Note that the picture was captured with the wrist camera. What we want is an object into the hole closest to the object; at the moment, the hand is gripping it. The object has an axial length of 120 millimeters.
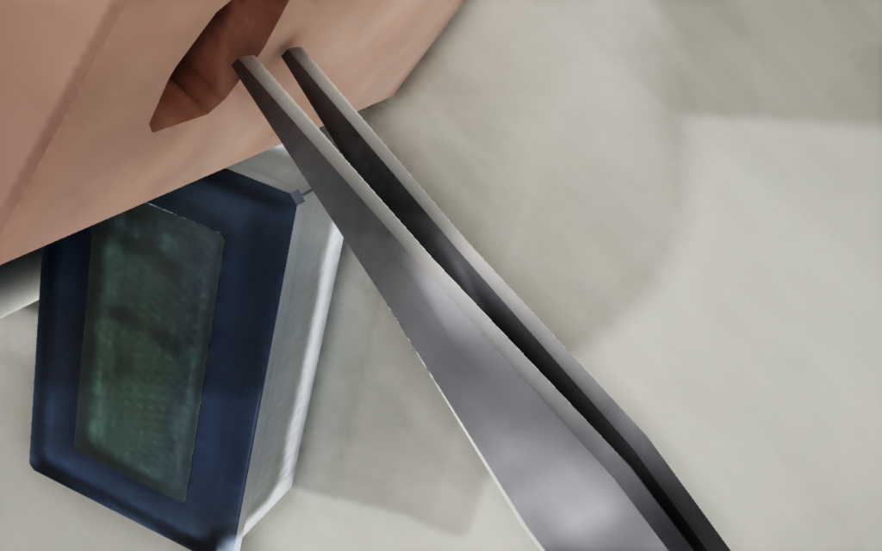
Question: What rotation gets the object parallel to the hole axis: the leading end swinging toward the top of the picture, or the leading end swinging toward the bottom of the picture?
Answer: down

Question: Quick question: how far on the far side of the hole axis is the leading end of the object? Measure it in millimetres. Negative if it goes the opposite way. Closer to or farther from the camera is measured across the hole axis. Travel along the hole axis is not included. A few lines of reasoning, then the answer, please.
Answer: Leading end at (268, 55), hole at (220, 59)
Gap along the axis ≈ 0.3 mm
Pushed straight in, it lands at (264, 52)
Its miss has a component of 26.6 px to the far side
Scale that way ≈ 5.18 px/mm
Offset = 26.6 / 5.18 = 5.1 mm
Answer: +5.1

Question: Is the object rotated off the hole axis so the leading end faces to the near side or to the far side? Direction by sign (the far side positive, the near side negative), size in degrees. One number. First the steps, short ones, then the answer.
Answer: If it were straight, the object would be seen about 72° from end-on
It's seen about 73° from end-on
Its back end leans 73 - 72 = 1° to the far side, so its leading end points to the near side
Answer: -1
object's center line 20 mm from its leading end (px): (442, 291)
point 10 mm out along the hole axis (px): (334, 168)
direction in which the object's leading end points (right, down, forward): [-0.59, -0.80, 0.02]
